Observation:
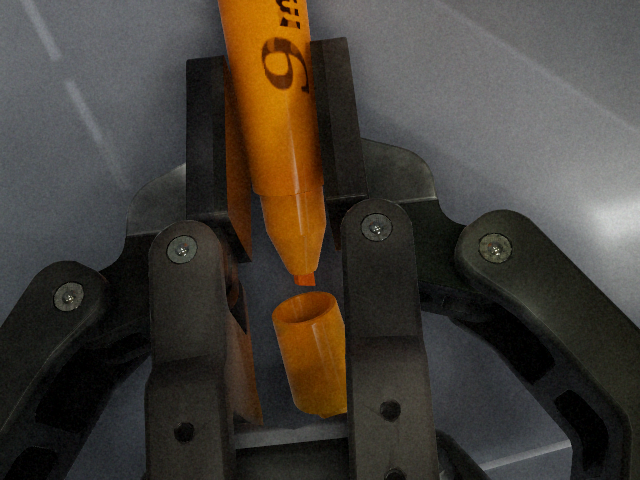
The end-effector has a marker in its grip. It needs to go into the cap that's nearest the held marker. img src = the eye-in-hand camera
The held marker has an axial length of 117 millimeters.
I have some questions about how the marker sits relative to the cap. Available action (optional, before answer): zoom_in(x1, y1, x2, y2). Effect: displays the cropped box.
zoom_in(170, 150, 390, 370)
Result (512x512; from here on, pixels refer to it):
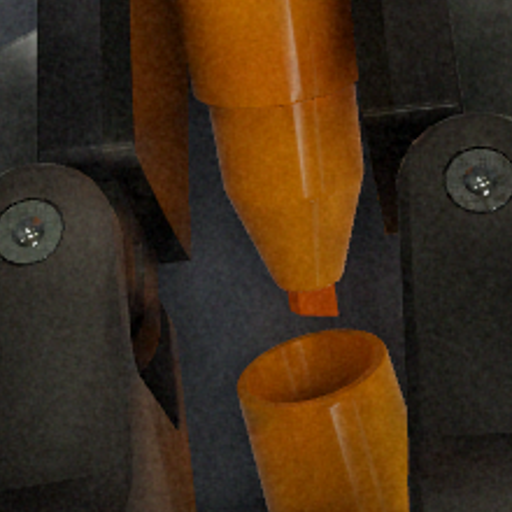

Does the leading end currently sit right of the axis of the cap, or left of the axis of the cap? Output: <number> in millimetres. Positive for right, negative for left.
+2

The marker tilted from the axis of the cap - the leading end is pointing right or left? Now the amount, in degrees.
left, 7°

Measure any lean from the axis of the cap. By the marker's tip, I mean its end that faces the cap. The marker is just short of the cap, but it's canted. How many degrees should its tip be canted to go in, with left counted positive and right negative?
-7°

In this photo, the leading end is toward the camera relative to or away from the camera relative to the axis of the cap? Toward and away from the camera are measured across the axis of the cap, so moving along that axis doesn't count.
away

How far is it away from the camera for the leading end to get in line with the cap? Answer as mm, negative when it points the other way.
-2
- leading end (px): (320, 320)
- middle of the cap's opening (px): (310, 367)
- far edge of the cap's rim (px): (303, 338)
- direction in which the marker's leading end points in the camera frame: [0.13, 0.92, 0.37]
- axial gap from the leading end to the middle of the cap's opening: 4 mm
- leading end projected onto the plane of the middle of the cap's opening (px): (330, 354)
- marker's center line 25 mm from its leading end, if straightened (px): (254, 95)
